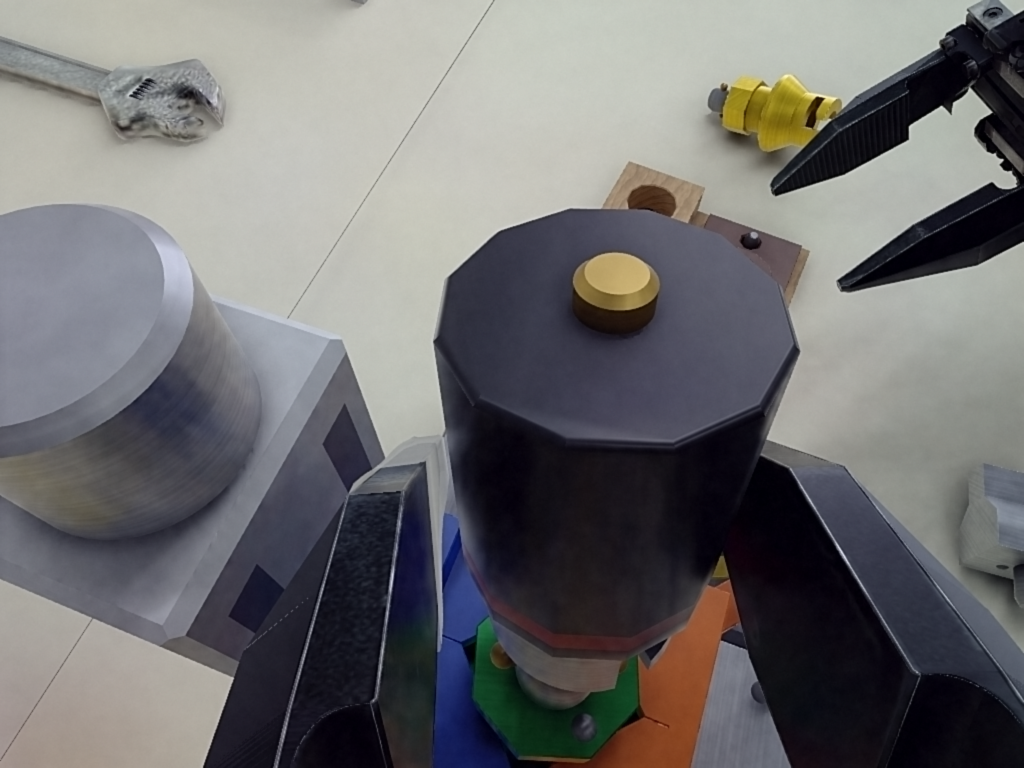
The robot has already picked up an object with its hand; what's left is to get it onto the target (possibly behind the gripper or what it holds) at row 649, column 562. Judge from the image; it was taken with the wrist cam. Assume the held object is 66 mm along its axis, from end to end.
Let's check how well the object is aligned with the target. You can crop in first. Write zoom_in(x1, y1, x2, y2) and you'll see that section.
zoom_in(380, 368, 780, 768)
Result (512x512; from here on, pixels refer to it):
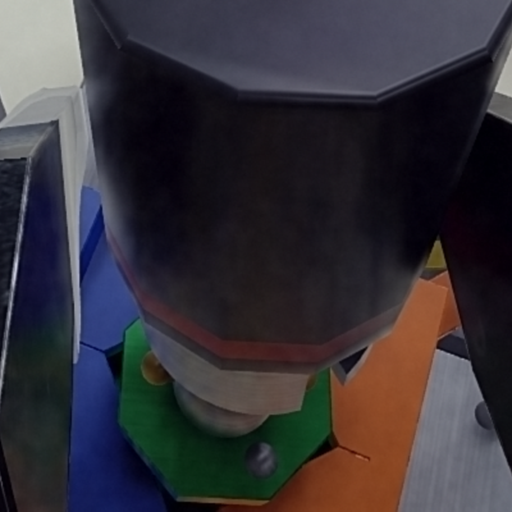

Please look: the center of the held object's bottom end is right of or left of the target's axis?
Right

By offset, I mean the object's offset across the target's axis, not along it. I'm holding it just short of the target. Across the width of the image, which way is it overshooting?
To the right.

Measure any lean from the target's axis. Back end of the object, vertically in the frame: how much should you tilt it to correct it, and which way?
12.5°, down

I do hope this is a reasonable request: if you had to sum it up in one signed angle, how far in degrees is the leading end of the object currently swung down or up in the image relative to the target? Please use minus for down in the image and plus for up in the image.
-12.5°

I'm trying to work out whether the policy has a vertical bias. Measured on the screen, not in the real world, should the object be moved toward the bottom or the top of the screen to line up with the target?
Bottom
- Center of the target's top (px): (233,359)
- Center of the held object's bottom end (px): (257,292)
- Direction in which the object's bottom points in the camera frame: [0.02, 0.67, 0.74]

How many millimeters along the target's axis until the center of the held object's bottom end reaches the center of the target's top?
Hard to tell when looking along the axis: roughly 3 to 17 mm. A look from the side would settle it.
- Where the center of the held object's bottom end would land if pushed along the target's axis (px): (252,304)
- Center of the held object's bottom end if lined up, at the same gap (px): (236,350)
